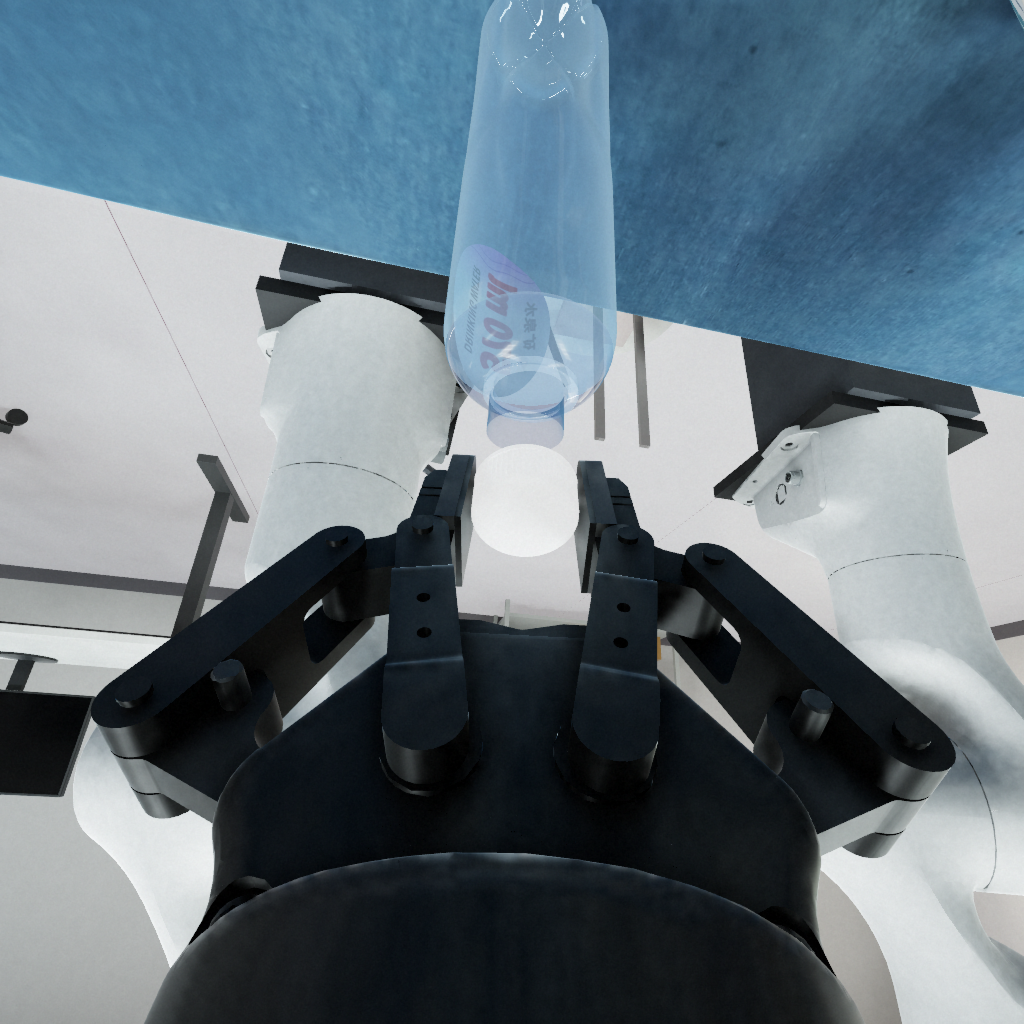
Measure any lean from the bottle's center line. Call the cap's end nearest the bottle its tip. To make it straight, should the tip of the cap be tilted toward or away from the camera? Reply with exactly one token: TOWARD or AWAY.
TOWARD

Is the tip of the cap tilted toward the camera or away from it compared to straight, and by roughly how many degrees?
Away from the camera, 26°

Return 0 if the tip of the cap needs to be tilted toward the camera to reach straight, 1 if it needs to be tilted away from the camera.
0
